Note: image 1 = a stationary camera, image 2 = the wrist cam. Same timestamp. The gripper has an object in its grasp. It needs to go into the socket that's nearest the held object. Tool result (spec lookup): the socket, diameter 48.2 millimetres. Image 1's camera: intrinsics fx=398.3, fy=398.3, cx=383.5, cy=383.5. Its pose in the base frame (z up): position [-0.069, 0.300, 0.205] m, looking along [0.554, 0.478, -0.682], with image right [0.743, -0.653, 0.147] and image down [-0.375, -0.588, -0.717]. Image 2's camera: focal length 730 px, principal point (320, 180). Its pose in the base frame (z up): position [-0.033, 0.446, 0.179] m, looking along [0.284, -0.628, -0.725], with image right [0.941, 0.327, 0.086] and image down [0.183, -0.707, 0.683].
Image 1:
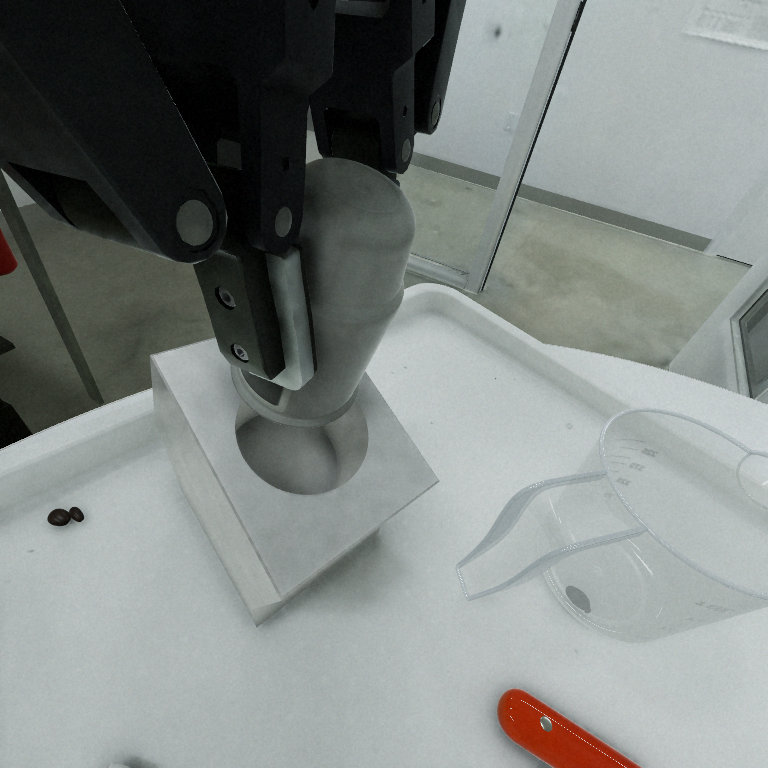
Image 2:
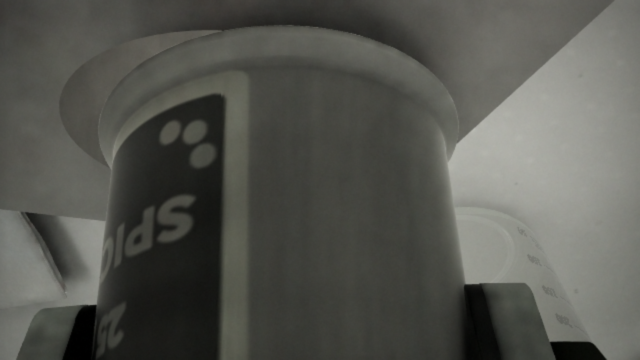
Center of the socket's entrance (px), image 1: (306, 427)
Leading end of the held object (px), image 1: (297, 374)
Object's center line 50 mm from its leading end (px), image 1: (335, 265)
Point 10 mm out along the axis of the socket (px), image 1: (314, 415)
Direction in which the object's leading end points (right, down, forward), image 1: [-0.36, 0.55, 0.76]
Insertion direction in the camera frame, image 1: [-0.41, 0.48, 0.77]
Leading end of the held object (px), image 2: (280, 134)
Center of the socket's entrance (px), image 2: (226, 129)
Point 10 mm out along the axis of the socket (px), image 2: (224, 188)
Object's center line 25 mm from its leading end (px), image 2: (284, 321)
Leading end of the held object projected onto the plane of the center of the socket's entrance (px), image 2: (281, 74)
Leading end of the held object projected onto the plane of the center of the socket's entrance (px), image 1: (291, 386)

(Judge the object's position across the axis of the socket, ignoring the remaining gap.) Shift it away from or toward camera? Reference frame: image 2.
Away

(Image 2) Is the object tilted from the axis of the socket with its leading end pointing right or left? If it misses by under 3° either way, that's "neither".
neither

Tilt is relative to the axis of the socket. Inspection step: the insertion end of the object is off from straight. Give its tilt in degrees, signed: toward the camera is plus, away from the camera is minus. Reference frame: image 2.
-5°

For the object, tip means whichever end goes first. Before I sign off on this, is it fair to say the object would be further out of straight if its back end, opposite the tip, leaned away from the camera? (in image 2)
No

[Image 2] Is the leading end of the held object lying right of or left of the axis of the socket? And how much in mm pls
Right, 8 mm

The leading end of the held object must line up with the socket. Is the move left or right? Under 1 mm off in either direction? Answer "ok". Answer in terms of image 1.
Right
